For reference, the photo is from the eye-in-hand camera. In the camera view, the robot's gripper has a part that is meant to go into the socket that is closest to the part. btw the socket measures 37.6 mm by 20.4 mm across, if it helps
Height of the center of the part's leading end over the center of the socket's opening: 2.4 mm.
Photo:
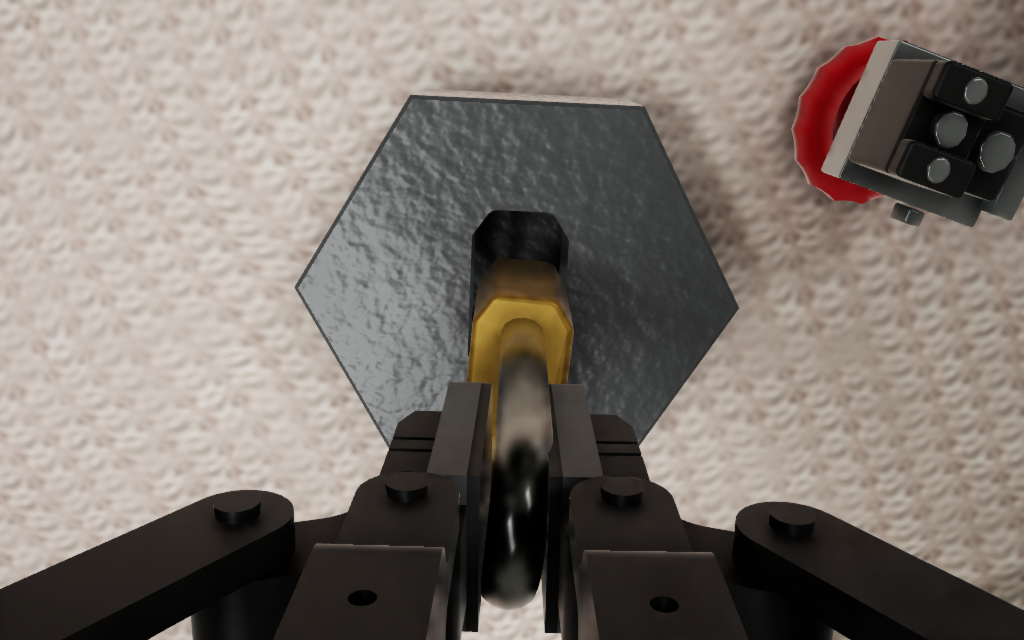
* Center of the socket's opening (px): [517, 298]
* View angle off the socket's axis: 14°
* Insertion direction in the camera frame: [0.00, -0.26, 0.97]
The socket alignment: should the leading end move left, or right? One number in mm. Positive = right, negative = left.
0.3
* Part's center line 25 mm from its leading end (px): [516, 379]
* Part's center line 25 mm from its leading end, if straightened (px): [516, 376]
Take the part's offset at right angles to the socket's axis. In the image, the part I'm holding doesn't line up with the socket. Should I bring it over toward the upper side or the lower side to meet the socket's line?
upper
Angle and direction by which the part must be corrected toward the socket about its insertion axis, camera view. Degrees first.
3° counterclockwise
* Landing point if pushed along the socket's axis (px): [516, 336]
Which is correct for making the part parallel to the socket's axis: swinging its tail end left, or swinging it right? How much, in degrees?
0°
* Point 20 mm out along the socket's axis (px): [518, 323]
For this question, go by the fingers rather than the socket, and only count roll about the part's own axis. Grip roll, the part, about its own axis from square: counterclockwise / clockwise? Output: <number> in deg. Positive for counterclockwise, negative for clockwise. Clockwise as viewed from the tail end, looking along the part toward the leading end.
-5
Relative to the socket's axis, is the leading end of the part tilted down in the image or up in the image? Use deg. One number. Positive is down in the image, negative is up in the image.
-1
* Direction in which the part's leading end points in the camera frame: [0.00, -0.28, 0.96]
